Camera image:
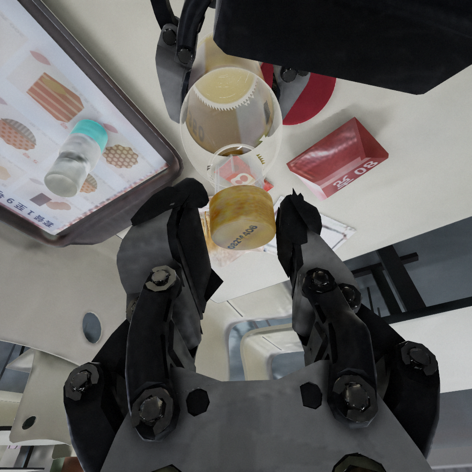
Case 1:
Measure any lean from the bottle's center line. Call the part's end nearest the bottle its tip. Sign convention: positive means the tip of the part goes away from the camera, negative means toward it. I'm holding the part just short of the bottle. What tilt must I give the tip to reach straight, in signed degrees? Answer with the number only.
13
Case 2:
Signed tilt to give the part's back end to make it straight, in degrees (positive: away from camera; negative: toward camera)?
-13°
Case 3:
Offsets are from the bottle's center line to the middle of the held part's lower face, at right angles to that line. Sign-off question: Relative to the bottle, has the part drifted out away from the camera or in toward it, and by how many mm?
Out away from the camera, 3.1 mm
